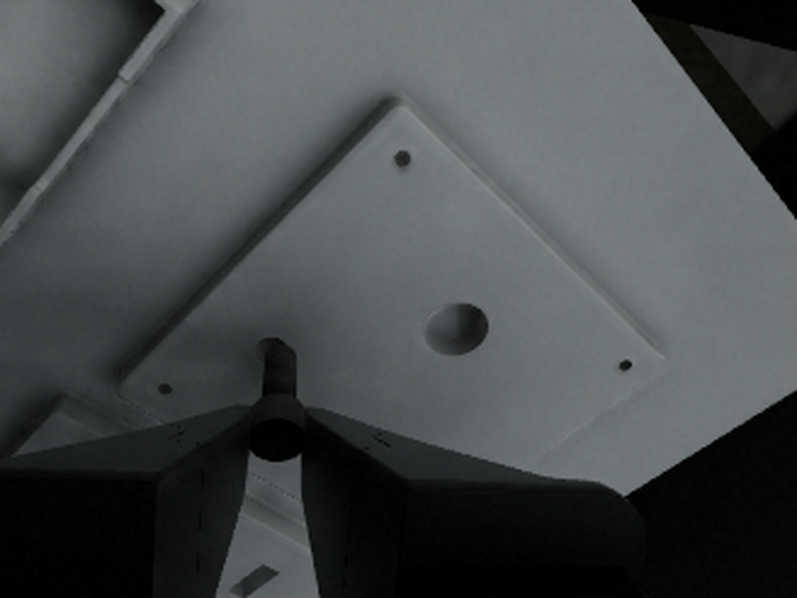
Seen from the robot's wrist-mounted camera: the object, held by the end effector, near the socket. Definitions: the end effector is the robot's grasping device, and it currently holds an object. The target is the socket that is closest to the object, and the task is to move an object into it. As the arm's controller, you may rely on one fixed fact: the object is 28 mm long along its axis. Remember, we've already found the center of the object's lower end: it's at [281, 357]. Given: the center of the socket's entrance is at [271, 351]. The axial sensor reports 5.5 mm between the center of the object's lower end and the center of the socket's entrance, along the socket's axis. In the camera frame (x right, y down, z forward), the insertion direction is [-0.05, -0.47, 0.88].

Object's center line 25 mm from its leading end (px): [277, 430]
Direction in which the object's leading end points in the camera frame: [-0.06, -0.44, 0.89]
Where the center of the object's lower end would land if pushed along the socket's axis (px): [282, 344]
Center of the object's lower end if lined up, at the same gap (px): [270, 365]
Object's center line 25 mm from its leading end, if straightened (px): [275, 432]

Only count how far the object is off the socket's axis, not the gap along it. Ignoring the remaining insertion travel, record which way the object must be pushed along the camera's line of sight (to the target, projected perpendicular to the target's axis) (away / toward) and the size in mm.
Away, 2.8 mm
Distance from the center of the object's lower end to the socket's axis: 3.8 mm
